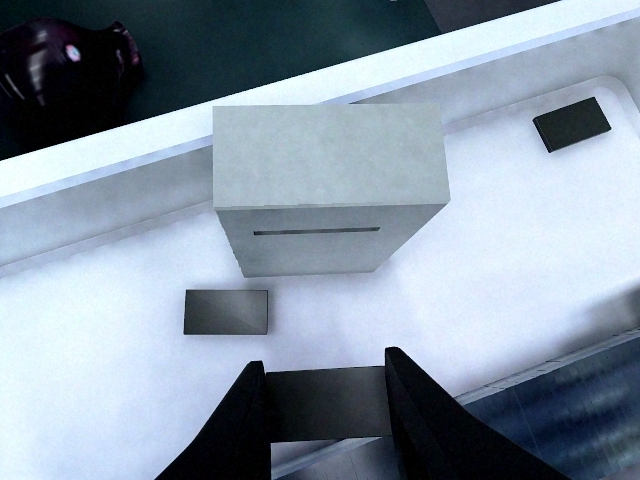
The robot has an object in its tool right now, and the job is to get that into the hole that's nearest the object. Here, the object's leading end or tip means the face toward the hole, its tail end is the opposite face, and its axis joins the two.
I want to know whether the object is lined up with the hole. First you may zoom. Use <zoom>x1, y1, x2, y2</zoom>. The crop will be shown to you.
<zoom>140, 130, 490, 480</zoom>
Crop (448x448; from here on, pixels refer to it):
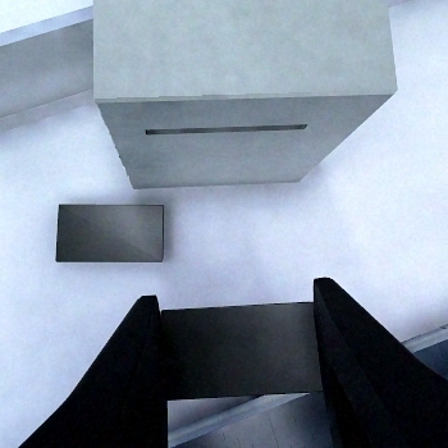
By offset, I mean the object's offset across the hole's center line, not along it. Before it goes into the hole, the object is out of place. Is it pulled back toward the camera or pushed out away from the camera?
Pushed out
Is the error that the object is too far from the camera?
Yes
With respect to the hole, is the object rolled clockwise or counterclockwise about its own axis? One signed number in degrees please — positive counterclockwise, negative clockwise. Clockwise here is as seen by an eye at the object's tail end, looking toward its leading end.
5
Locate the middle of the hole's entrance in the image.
(226, 129)
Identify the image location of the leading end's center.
(238, 305)
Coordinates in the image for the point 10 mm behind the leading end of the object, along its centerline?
(242, 364)
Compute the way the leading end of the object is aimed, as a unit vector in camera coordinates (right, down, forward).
[-0.06, -0.97, 0.24]
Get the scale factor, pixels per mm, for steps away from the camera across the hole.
1.3
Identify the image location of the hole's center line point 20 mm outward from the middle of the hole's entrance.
(232, 241)
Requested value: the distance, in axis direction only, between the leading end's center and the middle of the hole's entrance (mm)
31 mm
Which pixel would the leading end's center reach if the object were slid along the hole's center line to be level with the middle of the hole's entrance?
(229, 137)
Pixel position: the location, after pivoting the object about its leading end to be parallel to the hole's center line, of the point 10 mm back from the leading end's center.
(242, 364)
